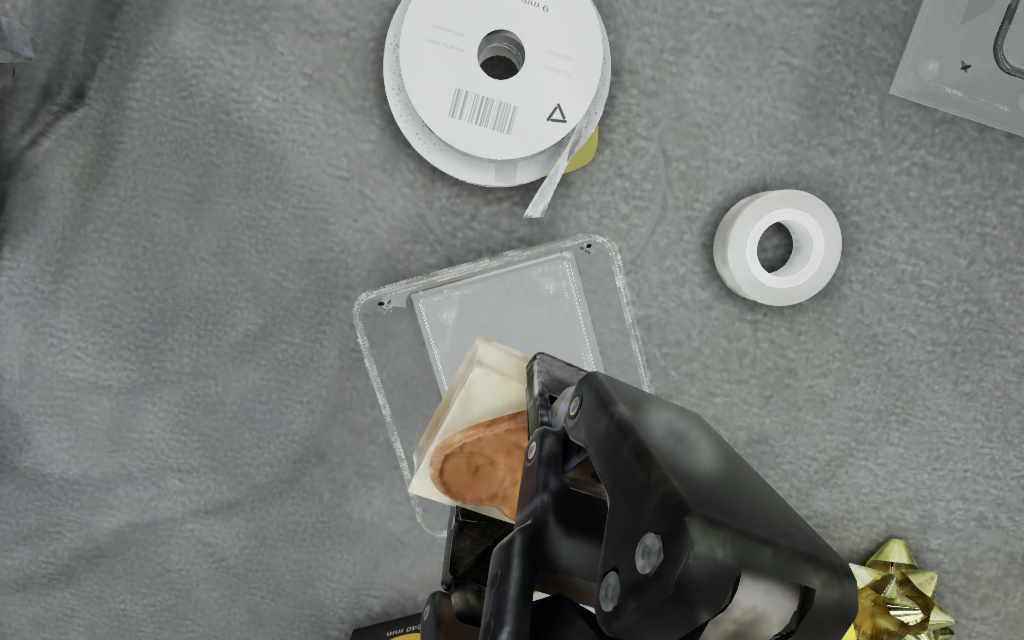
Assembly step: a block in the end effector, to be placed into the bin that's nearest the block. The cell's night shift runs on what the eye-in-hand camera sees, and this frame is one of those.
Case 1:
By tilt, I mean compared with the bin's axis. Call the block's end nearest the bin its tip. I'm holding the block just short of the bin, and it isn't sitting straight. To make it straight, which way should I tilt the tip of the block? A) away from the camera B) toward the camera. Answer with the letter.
A

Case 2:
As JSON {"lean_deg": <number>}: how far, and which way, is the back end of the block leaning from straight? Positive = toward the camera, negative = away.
{"lean_deg": -20.0}

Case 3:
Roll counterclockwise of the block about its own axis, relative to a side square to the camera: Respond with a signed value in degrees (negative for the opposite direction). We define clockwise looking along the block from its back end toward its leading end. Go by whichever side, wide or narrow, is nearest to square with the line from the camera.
-29.1

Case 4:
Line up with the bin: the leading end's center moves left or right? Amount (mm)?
Right, 0.2 mm

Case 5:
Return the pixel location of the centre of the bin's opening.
(514, 391)

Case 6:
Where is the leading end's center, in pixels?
(515, 423)

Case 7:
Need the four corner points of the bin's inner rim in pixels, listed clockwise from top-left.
(354, 304), (604, 234), (664, 473), (430, 536)

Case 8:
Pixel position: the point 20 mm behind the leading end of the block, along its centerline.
(518, 466)

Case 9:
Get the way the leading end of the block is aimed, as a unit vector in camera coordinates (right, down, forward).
[-0.04, -0.49, 0.87]

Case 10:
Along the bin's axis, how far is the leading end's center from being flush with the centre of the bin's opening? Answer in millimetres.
32.7 mm

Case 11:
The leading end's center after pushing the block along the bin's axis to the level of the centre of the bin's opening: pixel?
(513, 394)

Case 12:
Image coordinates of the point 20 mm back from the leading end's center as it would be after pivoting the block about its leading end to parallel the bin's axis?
(517, 445)

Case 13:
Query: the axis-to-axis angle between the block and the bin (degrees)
20.0 degrees
